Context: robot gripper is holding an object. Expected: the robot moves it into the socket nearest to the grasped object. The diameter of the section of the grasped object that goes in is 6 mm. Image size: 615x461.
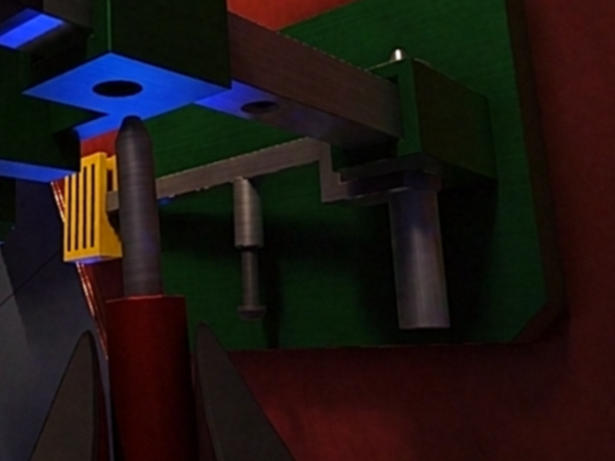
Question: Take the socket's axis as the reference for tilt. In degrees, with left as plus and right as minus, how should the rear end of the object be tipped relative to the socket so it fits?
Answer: +2°
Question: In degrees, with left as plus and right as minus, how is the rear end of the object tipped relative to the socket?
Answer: -2°
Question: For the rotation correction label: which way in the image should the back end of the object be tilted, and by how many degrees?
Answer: Left, 2°
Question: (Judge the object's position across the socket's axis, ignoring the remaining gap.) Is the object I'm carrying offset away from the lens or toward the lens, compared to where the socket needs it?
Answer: It's offset toward the lens.
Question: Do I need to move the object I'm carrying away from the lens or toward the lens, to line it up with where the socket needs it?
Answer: I need to move it away from the lens.
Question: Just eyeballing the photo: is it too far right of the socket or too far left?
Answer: It's too far right.
